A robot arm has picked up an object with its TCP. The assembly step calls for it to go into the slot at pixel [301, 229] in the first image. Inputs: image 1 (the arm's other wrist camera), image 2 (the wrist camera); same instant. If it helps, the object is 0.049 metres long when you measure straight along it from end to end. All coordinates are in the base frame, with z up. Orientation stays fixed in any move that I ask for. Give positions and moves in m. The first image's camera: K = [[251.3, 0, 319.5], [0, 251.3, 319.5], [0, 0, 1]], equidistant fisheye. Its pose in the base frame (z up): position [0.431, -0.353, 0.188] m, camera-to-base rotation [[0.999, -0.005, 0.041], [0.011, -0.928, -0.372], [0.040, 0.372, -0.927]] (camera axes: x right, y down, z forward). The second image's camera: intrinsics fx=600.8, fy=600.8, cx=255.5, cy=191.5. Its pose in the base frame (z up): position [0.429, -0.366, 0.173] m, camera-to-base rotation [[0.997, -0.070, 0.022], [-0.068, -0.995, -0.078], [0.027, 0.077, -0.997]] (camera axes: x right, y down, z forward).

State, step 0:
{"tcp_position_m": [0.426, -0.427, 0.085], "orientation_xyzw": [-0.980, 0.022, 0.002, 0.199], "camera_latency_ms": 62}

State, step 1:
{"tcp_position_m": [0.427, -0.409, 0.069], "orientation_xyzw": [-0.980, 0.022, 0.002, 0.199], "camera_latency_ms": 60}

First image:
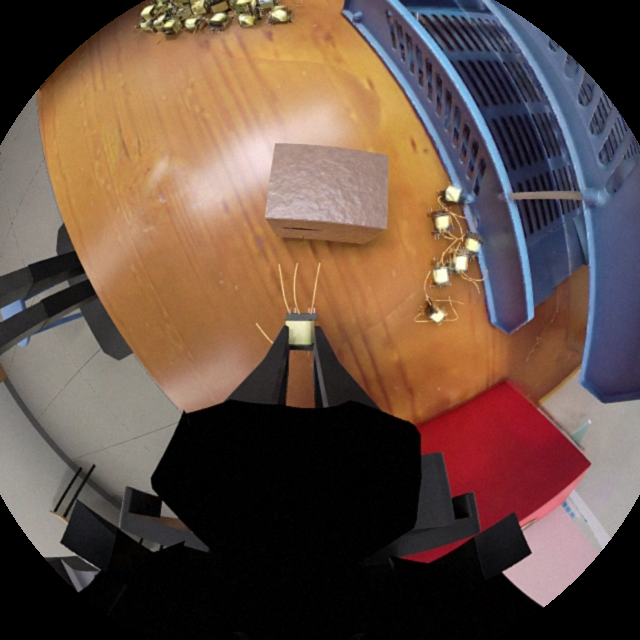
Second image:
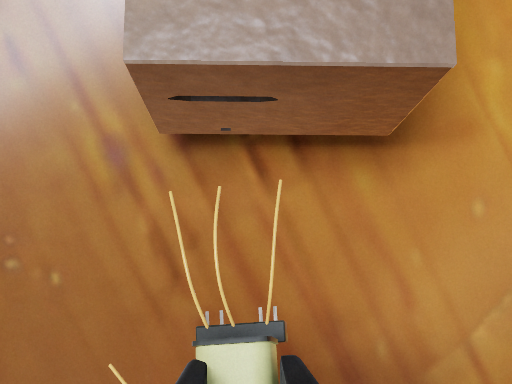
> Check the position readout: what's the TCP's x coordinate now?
0.427 m
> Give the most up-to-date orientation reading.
[-0.980, 0.022, 0.002, 0.199]
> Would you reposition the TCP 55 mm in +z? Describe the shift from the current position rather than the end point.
[0.000, 0.000, 0.055]
